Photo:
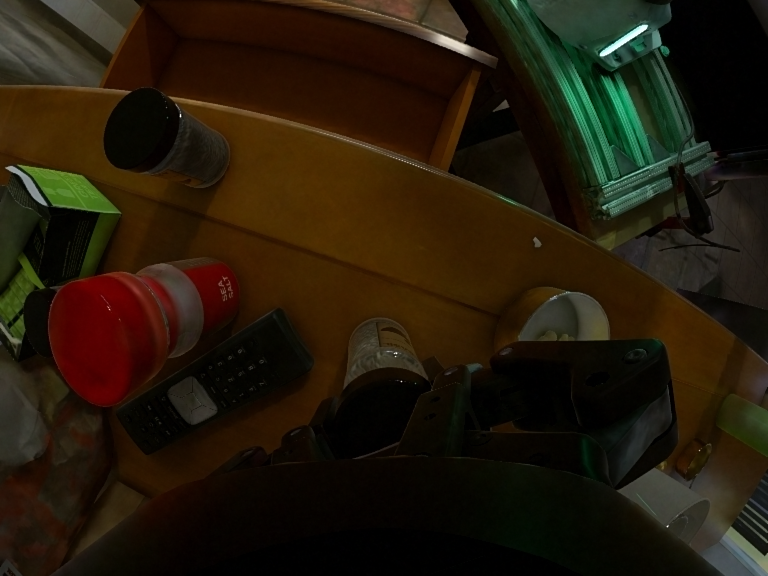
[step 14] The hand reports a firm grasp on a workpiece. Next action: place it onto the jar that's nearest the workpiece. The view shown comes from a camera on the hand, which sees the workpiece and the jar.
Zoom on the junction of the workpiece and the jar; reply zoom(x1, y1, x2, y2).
zoom(290, 270, 500, 480)
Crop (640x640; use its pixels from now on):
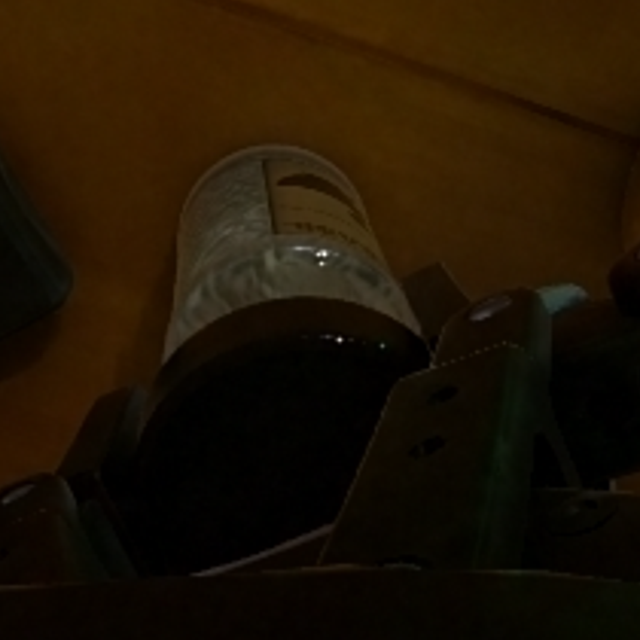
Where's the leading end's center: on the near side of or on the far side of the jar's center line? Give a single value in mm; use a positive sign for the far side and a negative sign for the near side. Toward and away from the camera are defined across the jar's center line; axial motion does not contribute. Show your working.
Leading end at [301, 443], jar at [294, 371]
Gap along the axis ≈ 32.1 mm
Pushed straight on, it lands at [286, 347]
Its miss has a component of 24.8 px to the near side
Scale that way ≈ 5.31 px/mm
Offset = 24.8 / 5.31 = 4.7 mm
=> -4.7
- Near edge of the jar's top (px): [275, 251]
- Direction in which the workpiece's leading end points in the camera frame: [-0.05, -0.14, 0.99]
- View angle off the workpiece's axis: 30°
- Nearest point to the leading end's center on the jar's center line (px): [311, 470]
